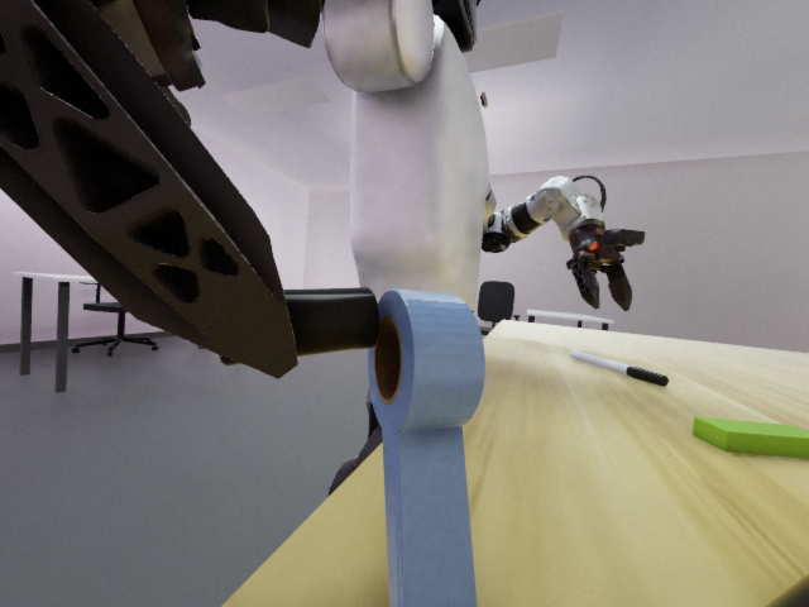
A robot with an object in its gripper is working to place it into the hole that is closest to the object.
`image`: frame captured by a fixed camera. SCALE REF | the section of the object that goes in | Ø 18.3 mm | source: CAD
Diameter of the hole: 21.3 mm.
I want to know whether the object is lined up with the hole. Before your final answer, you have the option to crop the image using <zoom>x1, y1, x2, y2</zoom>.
<zoom>250, 240, 520, 510</zoom>
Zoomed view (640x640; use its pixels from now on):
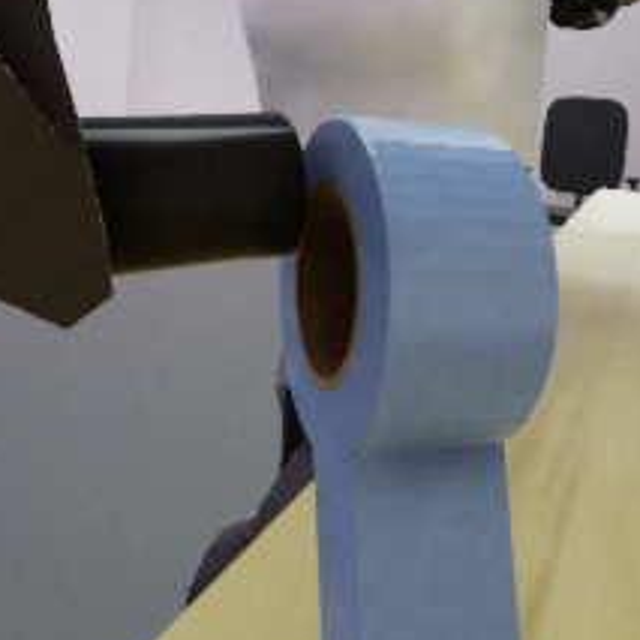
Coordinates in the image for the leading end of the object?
(285, 183)
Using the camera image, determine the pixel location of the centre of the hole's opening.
(323, 281)
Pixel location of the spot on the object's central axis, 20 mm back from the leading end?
(118, 195)
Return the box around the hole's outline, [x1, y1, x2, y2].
[296, 189, 356, 379]
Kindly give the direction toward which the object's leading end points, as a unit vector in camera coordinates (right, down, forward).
[0.91, -0.05, 0.41]
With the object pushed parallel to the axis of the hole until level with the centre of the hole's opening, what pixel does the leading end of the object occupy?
(304, 184)
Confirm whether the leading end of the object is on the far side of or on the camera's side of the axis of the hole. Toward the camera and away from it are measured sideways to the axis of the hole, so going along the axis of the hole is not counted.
Far side
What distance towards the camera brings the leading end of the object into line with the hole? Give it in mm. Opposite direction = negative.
8.5
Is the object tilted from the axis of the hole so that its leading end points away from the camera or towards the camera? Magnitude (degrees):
Away, 1°
